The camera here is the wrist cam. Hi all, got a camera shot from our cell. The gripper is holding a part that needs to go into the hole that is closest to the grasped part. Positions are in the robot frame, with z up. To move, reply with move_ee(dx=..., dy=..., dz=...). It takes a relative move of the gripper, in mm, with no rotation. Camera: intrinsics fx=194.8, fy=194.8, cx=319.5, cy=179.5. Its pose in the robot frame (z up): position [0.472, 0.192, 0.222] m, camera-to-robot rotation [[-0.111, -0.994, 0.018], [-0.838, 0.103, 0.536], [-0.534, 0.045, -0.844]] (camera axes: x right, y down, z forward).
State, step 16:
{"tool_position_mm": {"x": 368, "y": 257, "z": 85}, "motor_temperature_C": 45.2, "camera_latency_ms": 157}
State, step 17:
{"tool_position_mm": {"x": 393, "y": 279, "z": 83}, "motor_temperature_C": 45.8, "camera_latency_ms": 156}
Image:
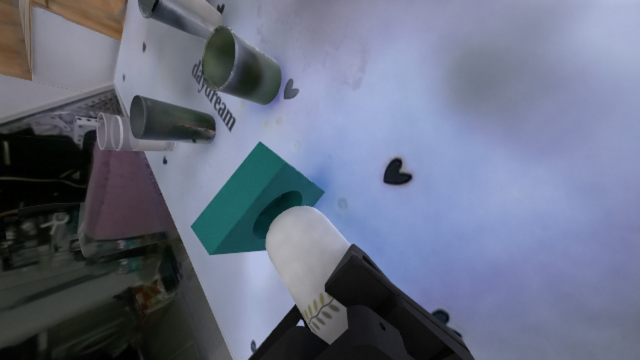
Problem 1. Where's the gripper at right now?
{"x": 393, "y": 279, "z": 83}
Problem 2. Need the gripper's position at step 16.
{"x": 368, "y": 257, "z": 85}
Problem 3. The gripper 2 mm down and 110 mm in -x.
move_ee(dx=-110, dy=0, dz=-2)
